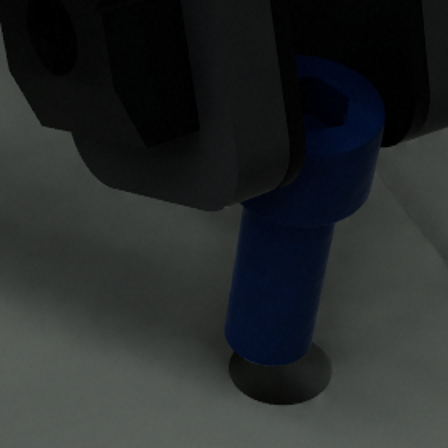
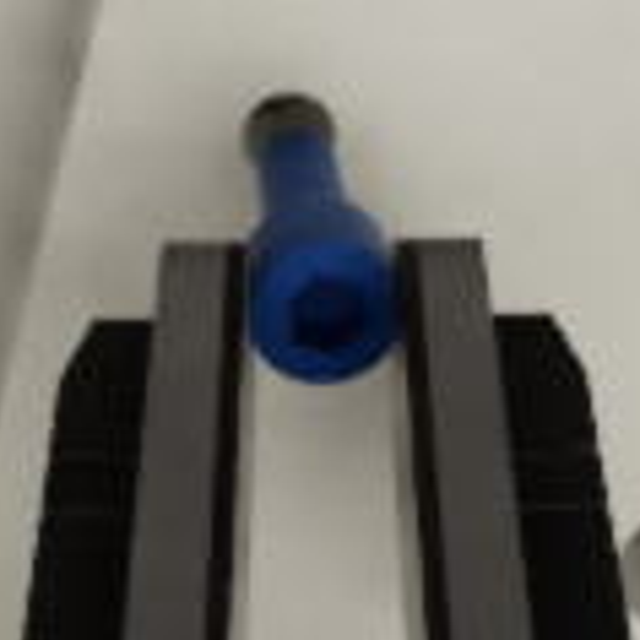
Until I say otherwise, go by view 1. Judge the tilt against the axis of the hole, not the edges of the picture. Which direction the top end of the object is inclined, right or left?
It is inclined to the right.

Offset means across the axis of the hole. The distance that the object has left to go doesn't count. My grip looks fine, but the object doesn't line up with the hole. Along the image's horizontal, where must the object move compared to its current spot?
To the right of it.

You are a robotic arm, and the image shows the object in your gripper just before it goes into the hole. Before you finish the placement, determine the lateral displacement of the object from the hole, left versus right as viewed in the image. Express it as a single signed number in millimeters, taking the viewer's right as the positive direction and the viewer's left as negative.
-1.3 mm

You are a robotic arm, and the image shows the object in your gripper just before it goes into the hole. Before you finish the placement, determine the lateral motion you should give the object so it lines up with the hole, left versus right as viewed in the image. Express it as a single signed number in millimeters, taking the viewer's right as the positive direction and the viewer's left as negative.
+1.3 mm

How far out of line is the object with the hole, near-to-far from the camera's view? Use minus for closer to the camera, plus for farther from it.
+0.9 mm

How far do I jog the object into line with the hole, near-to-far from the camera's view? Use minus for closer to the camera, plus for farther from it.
-0.9 mm

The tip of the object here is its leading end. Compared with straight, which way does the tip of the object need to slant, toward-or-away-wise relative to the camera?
Toward the camera

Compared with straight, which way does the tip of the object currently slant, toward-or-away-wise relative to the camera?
Away from the camera
